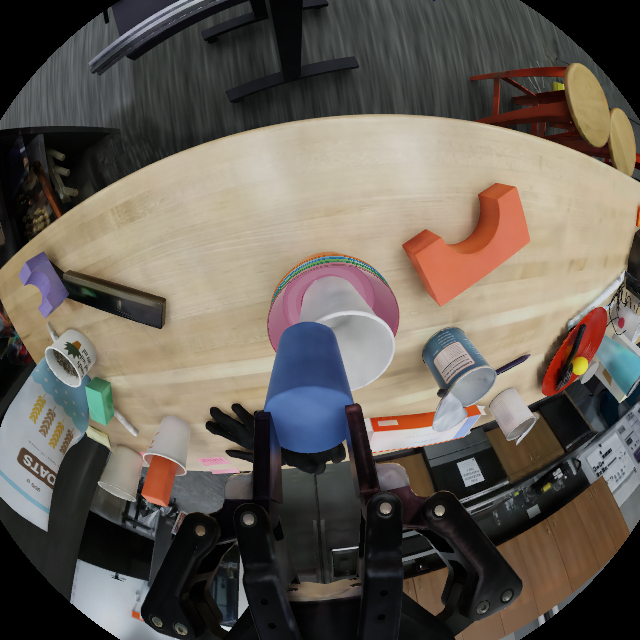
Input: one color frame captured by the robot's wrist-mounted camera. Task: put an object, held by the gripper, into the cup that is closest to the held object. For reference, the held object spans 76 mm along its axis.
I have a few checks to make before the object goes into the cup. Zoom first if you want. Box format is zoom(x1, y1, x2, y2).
zoom(160, 160, 480, 480)
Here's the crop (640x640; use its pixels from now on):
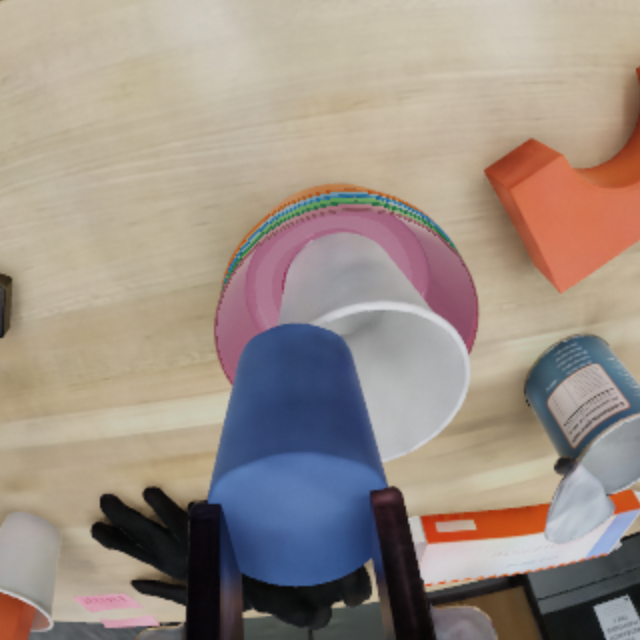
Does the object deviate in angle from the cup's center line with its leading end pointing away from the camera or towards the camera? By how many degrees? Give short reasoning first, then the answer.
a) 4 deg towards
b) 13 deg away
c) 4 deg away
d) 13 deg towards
If it were straight, the object would be seen about 38° from end-on
It's seen about 25° from end-on
Its tail end leans 38 - 25 = 13° towards the camera, so its leading end points away from the camera
Answer: b
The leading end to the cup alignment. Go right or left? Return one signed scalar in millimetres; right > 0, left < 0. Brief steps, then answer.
Leading end at (296, 374), cup at (367, 396)
Gap along the axis ≈ 6.4 mm
Pushed straight in, it lands at (295, 363)
Its miss has a component of 65.4 px left
Scale that way ≈ 2.8 px/mm
Offset = 65.4 / 2.8 = 23.4 mm
Answer: 23.4
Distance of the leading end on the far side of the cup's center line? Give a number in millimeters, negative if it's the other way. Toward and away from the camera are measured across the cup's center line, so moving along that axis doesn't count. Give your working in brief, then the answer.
Leading end at (296, 374), cup at (367, 396)
Gap along the axis ≈ 6.4 mm
Pushed straight in, it lands at (295, 363)
Its miss has a component of 44.6 px towards the camera
Scale that way ≈ 2.16 px/mm
Offset = 44.6 / 2.16 = 20.6 mm
Answer: -20.6
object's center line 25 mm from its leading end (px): (298, 410)
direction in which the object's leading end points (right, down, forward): [-0.07, -0.33, 0.94]
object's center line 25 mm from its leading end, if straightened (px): (300, 425)
